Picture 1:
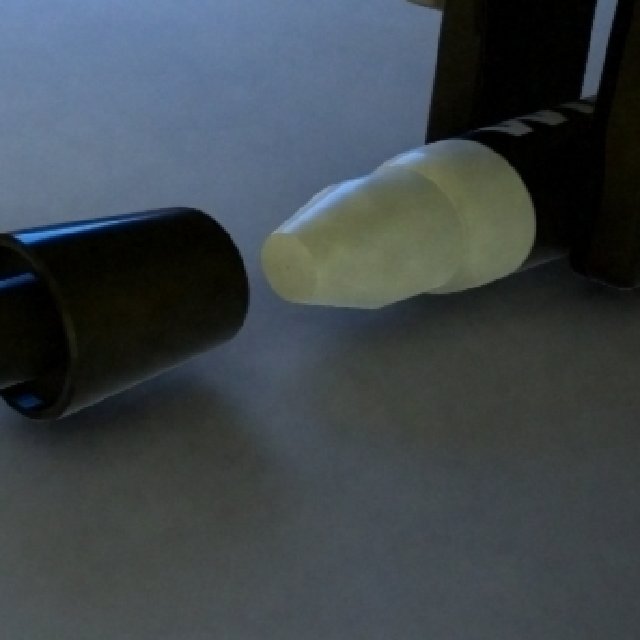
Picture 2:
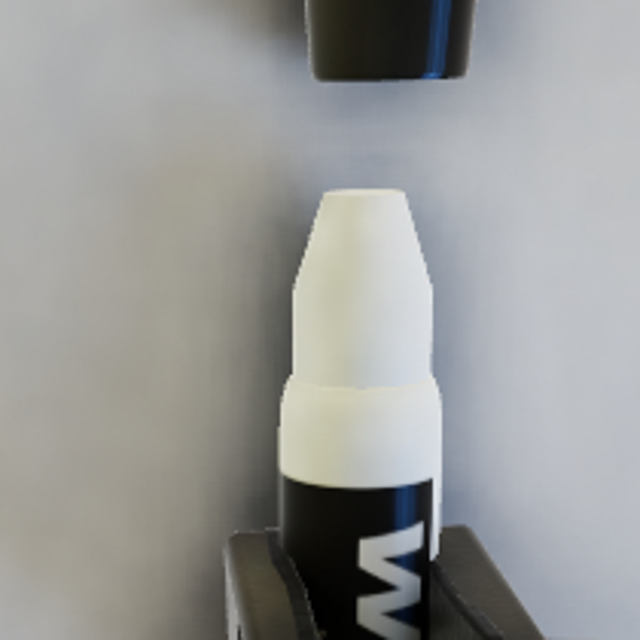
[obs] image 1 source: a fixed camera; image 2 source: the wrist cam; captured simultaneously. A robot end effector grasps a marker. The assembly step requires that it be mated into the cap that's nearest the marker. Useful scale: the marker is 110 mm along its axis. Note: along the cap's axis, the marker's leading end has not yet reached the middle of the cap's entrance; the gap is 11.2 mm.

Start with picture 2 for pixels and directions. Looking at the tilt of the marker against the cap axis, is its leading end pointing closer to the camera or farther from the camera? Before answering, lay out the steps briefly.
Leading end at [363, 192]
30 mm back along its center line: [359, 479]
If it were straight, that would be at [359, 477]
The difference has a component of 2.2 px closer to the camera
At about 2.64 px/mm, that's 2.2 / 2.64 = 0.8 mm
Its tail end leans asin(0.8 / 30) = 2° that way, so its leading end points farther from the camera
Final answer: Farther
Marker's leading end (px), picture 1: [288, 267]
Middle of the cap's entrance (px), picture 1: [196, 275]
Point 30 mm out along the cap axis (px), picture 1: [393, 219]
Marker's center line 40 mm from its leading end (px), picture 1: [531, 188]
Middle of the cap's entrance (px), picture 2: [389, 75]
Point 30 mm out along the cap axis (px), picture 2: [383, 376]
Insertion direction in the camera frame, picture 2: [-0.02, -0.94, -0.35]
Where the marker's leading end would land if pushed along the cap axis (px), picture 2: [365, 75]
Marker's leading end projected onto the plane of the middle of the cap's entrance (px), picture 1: [210, 290]

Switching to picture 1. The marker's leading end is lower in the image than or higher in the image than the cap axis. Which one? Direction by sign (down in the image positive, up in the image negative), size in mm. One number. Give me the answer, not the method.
1.9
